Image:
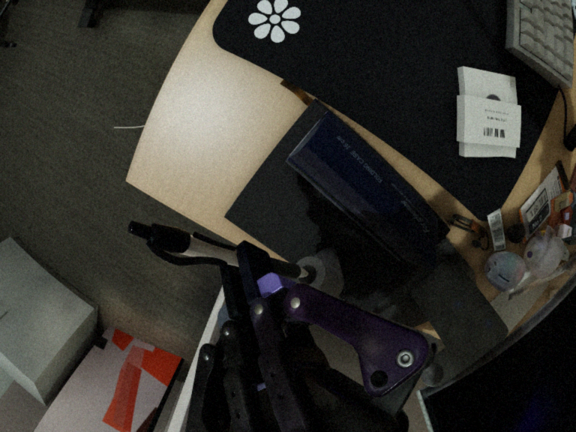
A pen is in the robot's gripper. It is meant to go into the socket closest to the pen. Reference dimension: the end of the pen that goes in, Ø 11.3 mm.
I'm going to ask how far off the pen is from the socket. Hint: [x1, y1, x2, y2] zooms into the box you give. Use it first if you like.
[240, 230, 340, 330]
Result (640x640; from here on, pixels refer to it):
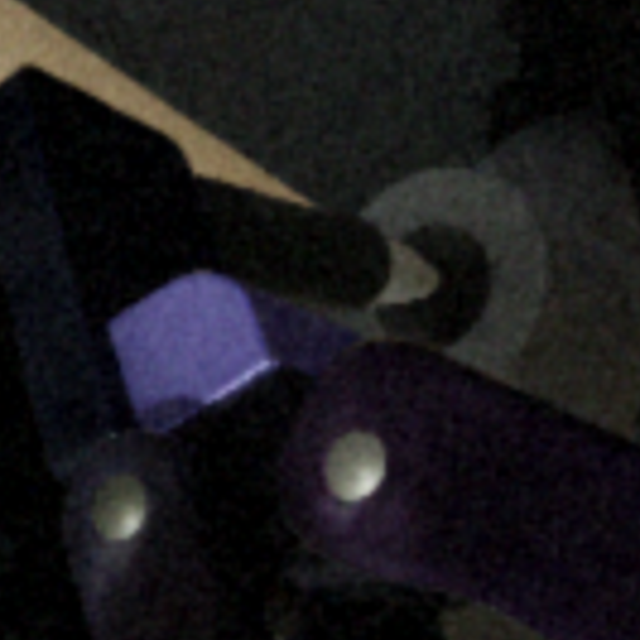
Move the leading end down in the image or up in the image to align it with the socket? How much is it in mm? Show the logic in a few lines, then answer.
Leading end at [425, 281], socket at [431, 287]
Gap along the axis ≈ 2.3 mm
Pushed straight in, it lands at [434, 285]
Its miss has a component of 3.1 px up in the image
Scale that way ≈ 8.0 px/mm
Offset = 3.1 / 8.0 = 0.4 mm
Answer: 0.4 mm down
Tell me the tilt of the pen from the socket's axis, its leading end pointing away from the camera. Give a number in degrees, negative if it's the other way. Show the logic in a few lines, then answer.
Leading end at [425, 281]
30 mm back along its center line: [291, 251]
If it were straight, that would be at [288, 219]
The difference has a component of 14.7 px towards the camera
At about 7.23 px/mm, that's 14.7 / 7.23 = 2.0 mm
Its rear end leans asin(2.0 / 30) = 4° that way, so its leading end points away from the camera
Answer: 4
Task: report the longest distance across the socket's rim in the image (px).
133
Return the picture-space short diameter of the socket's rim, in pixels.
111
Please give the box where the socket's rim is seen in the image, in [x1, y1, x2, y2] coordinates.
[374, 223, 490, 352]
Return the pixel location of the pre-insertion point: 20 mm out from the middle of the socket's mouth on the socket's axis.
[345, 248]
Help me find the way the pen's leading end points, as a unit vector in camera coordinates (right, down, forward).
[0.54, 0.29, 0.79]
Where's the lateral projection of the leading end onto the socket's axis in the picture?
[422, 283]
